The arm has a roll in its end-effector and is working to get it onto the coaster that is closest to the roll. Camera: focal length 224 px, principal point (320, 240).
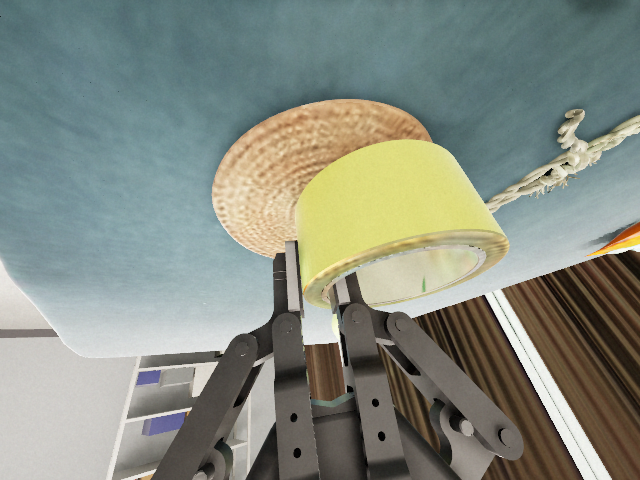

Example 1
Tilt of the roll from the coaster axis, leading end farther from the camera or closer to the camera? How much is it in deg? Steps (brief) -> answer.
Leading end at (373, 209)
50 mm back along its center line: (397, 284)
If it were straight, that would be at (398, 283)
The difference has a component of 0.8 px farther from the camera
At about 0.59 px/mm, that's 0.8 / 0.59 = 1.4 mm
Its tail end leans asin(1.4 / 50) = 2° that way, so its leading end points closer to the camera
Final answer: closer, 2°
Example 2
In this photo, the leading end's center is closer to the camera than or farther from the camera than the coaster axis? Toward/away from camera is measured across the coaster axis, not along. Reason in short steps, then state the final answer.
Leading end at (373, 209), coaster at (329, 213)
Gap along the axis ≈ 14.5 mm
Pushed straight on, it lands at (367, 192)
Its miss has a component of 9.7 px closer to the camera
Scale that way ≈ 0.9 px/mm
Offset = 9.7 / 0.9 = 10.8 mm
Final answer: closer
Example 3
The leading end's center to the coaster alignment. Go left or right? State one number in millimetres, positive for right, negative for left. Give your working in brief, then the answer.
Leading end at (373, 209), coaster at (329, 213)
Gap along the axis ≈ 14.5 mm
Pushed straight on, it lands at (367, 192)
Its miss has a component of 41.9 px right
Scale that way ≈ 1.44 px/mm
Offset = 41.9 / 1.44 = 29.1 mm
Final answer: -29.1
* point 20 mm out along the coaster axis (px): (334, 236)
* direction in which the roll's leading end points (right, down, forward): [-0.14, -0.86, 0.50]
